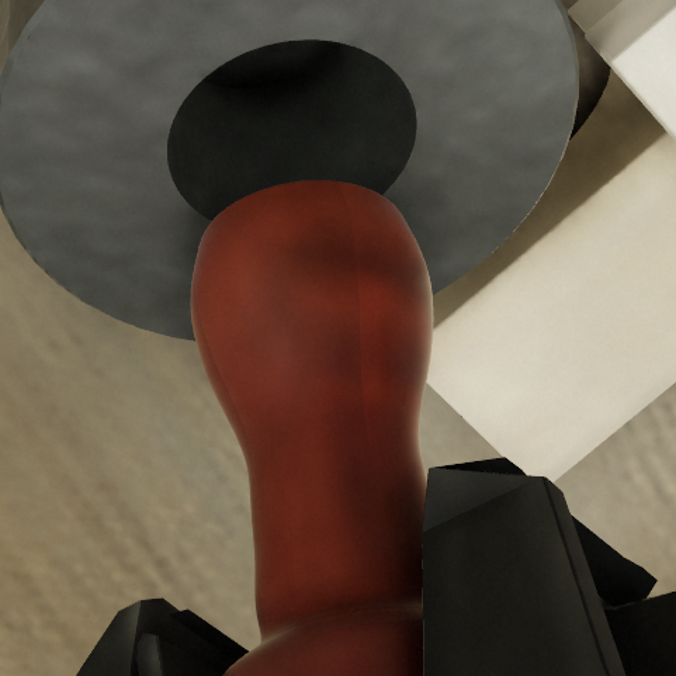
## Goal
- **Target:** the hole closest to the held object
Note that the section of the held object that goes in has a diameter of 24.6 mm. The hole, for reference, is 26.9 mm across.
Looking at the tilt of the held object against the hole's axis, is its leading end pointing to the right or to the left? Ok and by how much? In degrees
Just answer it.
right, 5°
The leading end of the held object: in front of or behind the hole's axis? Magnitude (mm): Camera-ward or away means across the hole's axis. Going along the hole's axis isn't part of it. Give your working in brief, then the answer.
Leading end at [302, 243], hole at [293, 142]
Gap along the axis ≈ 5.7 mm
Pushed straight in, it lands at [293, 206]
Its miss has a component of 61.6 px away from the viewer
Scale that way ≈ 6.83 px/mm
Offset = 61.6 / 6.83 = 9.0 mm
Final answer: behind, 9.0 mm
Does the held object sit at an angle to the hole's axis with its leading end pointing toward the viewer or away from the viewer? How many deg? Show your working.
Leading end at [302, 243]
30 mm back along its center line: [343, 525]
If it were straight, that would be at [364, 493]
The difference has a component of 29.2 px away from the viewer
At about 6.77 px/mm, that's 29.2 / 6.77 = 4.3 mm
Its rear end leans asin(4.3 / 30) = 8° that way, so its leading end points toward the viewer
Final answer: toward, 8°
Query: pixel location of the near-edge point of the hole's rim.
[268, 44]
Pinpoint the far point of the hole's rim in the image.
[315, 230]
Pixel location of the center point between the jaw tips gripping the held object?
[363, 583]
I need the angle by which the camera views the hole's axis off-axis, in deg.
42°
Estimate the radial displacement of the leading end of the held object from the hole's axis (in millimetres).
9.2 mm
